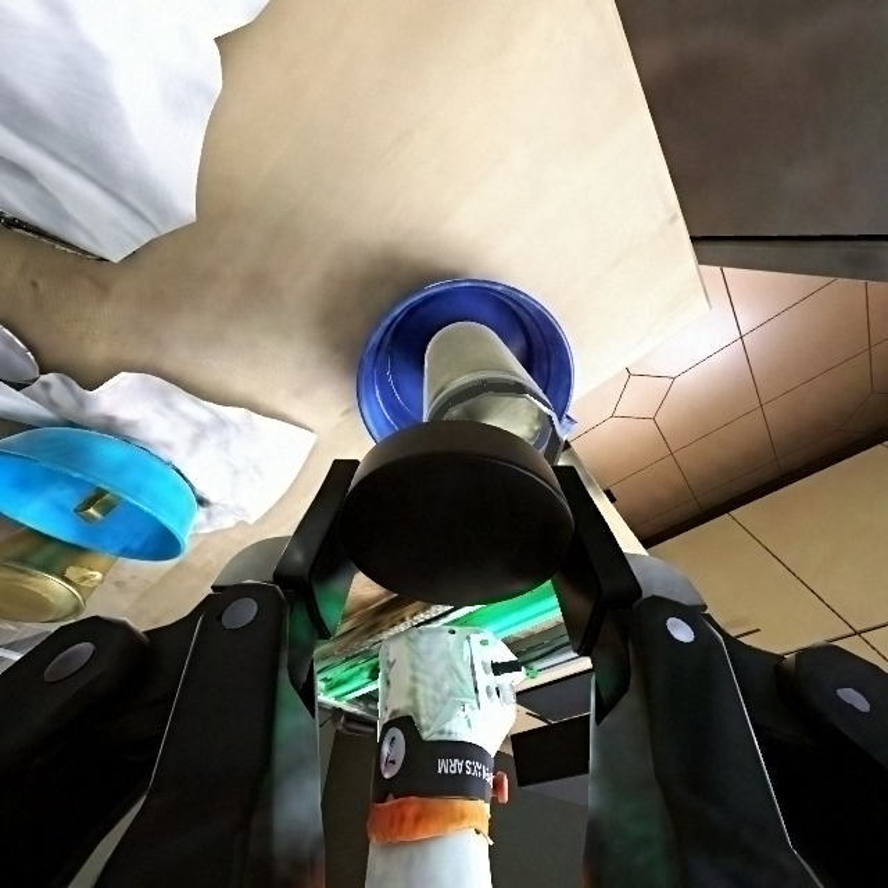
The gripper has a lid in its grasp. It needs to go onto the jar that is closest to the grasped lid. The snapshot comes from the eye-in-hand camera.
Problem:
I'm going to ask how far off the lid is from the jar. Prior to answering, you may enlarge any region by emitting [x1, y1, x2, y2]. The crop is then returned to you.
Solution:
[280, 280, 680, 680]
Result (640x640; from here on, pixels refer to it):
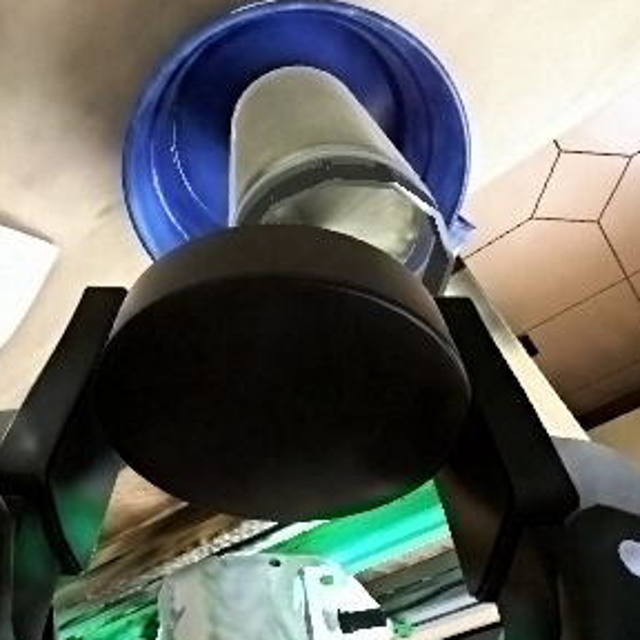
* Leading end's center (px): [279, 360]
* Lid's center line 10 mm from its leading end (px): [279, 409]
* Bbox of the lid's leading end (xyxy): [116, 219, 444, 458]
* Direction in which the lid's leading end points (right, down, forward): [0.02, -0.55, 0.84]
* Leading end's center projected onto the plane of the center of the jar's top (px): [272, 268]
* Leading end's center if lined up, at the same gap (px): [369, 371]
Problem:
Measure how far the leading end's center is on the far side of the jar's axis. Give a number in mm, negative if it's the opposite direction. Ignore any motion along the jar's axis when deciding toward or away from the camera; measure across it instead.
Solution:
-5.9
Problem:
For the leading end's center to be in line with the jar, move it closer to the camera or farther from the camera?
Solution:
Farther
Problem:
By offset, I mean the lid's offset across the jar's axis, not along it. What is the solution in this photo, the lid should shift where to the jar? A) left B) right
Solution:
B
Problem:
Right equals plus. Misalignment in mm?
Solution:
-14.1 mm
